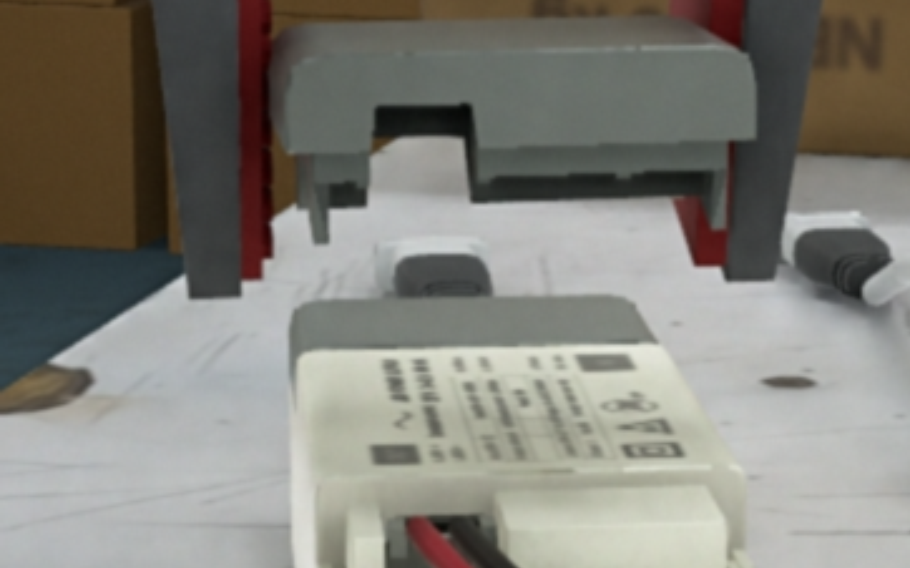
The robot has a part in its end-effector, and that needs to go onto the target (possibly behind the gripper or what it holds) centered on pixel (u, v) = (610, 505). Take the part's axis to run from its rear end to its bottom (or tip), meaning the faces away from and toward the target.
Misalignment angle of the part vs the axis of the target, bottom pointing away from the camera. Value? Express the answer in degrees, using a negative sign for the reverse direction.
-0.8
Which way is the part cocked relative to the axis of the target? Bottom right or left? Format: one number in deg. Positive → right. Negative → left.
1.2
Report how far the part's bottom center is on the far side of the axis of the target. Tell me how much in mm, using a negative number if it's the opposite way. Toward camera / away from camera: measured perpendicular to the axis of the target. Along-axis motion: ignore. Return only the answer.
-0.8
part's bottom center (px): [507, 223]
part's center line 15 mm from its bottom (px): [504, 56]
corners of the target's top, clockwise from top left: [493, 491], [707, 484], [730, 520], [508, 528]
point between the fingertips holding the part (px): [475, 212]
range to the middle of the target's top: 31.1 cm
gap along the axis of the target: 26.3 mm
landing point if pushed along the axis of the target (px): [507, 508]
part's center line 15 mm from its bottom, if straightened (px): [507, 57]
